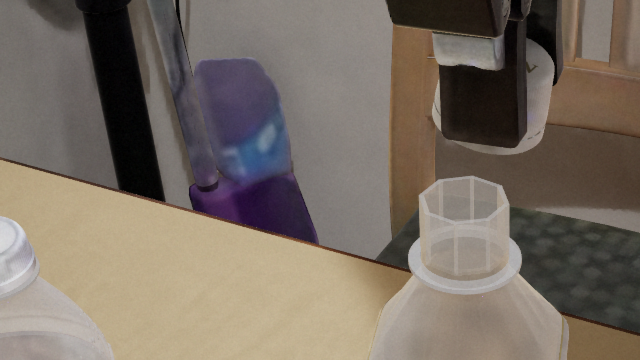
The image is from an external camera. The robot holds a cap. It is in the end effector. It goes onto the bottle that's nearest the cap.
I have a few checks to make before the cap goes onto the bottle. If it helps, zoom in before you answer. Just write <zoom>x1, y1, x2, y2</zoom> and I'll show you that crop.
<zoom>320, 70, 600, 350</zoom>
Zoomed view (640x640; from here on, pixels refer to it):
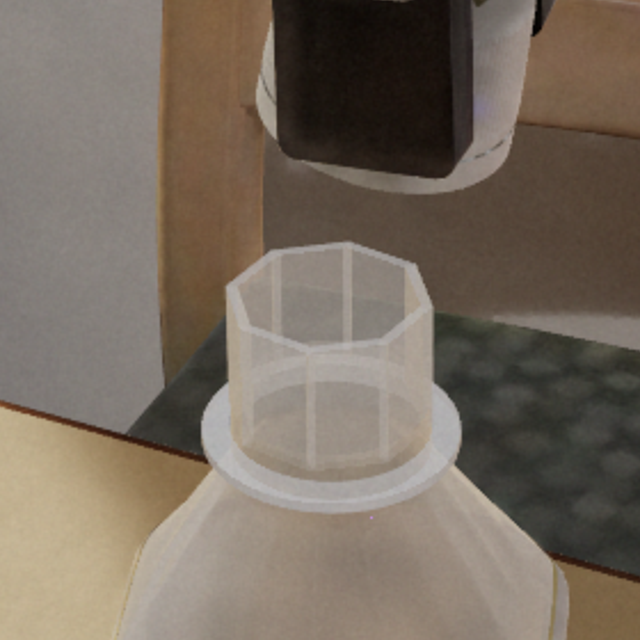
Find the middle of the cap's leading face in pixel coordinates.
[383, 118]
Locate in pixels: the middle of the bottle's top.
[328, 296]
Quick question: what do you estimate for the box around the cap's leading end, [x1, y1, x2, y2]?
[256, 46, 510, 193]
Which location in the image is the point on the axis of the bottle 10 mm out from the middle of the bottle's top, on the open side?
[327, 227]
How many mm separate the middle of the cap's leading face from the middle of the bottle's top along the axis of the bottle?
26.4 mm
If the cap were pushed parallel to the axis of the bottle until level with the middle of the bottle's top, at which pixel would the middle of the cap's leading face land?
[384, 303]
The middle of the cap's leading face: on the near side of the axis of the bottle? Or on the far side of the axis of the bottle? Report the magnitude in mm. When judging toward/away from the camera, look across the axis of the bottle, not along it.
Near side, 1.7 mm
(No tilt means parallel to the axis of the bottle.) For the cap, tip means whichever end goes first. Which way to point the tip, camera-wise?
Toward the camera.
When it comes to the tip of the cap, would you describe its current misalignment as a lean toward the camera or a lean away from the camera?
Away
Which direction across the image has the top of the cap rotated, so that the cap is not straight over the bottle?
Right
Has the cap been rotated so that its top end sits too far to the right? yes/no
yes
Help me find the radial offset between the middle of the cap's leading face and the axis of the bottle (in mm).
7.0 mm
